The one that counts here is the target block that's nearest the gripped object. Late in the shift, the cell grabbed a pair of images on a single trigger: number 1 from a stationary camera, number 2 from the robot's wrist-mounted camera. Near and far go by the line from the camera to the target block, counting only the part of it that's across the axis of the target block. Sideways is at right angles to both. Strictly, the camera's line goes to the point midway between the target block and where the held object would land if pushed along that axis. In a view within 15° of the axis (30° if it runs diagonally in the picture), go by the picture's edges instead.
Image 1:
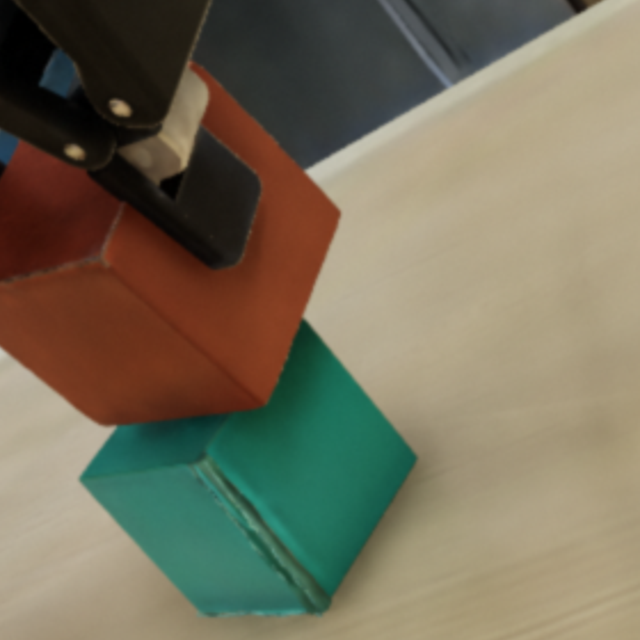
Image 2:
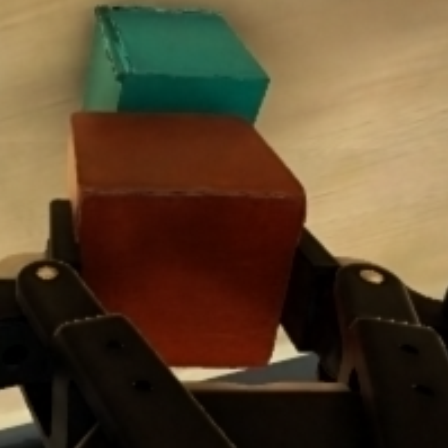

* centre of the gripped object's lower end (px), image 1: [220, 323]
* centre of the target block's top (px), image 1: [188, 397]

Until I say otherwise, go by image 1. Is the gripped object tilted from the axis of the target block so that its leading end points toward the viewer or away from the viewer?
away

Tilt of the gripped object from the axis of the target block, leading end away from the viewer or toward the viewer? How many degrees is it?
away, 12°

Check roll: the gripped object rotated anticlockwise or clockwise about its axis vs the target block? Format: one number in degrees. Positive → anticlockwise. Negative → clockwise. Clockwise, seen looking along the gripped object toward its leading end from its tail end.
4

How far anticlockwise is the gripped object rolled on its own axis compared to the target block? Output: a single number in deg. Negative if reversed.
4
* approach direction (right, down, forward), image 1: [0.63, 0.71, 0.33]

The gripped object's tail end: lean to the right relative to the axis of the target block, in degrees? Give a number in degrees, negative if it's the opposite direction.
-6

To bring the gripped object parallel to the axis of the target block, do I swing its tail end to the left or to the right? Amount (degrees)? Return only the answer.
right, 6°
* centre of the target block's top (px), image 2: [179, 139]
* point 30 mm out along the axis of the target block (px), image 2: [211, 203]
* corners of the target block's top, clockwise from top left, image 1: [179, 341], [306, 310], [197, 462], [74, 480]
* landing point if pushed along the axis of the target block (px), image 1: [244, 350]
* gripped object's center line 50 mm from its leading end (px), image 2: [182, 288]
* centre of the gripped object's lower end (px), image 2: [148, 187]
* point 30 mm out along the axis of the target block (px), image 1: [99, 297]
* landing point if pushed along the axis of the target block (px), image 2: [142, 171]
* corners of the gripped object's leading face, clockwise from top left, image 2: [69, 109], [243, 113], [218, 257], [62, 254]

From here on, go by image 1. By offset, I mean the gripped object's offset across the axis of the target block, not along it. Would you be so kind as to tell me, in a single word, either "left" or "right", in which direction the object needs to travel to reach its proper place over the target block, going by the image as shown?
left

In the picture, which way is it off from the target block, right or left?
right

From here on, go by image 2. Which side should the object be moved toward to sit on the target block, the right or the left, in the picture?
right

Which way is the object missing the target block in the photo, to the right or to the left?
It's missing it to the left.

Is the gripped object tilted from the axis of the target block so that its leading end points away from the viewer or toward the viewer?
away

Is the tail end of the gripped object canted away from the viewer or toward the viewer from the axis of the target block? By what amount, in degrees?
toward, 14°

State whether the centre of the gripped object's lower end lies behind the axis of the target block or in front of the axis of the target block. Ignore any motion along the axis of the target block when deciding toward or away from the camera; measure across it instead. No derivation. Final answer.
behind

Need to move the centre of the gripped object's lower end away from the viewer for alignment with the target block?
no
